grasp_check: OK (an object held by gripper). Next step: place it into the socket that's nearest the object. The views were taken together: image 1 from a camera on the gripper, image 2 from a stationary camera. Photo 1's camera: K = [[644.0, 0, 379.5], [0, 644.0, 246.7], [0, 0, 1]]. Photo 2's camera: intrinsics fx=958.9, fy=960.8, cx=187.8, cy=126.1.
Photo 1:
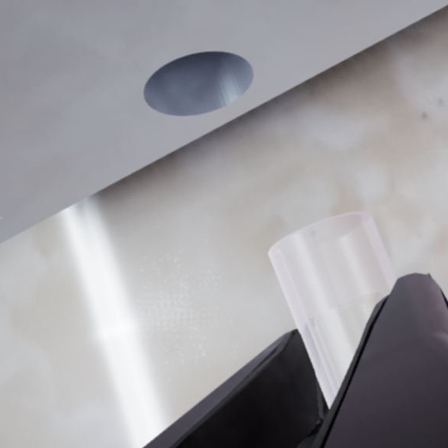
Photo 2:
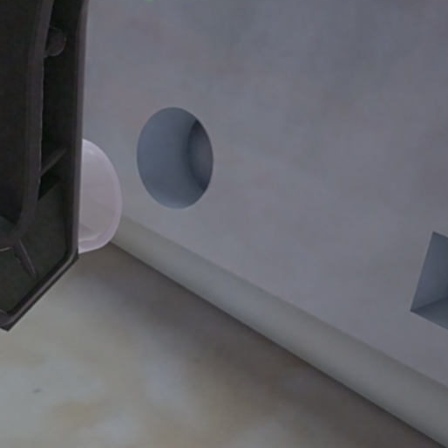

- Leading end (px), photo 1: [320, 234]
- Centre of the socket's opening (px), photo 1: [200, 85]
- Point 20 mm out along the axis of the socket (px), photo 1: [239, 202]
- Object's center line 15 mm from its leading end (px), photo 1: [359, 335]
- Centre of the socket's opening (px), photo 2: [173, 158]
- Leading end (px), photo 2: [83, 193]
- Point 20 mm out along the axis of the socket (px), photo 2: [85, 167]
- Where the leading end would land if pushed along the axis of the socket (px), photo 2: [220, 175]
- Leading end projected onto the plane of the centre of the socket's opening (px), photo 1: [254, 53]

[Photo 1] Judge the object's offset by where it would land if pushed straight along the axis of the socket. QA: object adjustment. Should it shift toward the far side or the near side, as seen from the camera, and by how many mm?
Far side, 4 mm

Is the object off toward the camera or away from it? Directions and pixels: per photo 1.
toward

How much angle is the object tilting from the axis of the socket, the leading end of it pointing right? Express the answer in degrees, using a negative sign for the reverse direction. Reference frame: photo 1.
-1

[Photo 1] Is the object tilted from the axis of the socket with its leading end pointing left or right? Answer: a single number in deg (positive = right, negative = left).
-1

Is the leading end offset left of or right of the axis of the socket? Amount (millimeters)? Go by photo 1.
Right, 9 mm

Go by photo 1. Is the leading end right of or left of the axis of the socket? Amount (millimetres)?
Right, 9 mm

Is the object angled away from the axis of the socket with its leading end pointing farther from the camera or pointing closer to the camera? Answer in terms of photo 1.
Closer

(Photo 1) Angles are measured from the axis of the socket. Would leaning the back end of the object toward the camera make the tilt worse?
No

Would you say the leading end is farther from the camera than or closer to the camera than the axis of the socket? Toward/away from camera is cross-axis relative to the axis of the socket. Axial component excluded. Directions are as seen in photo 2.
Closer

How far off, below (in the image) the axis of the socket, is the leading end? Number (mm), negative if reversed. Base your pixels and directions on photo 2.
+4

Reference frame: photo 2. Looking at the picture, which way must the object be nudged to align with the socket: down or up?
Up
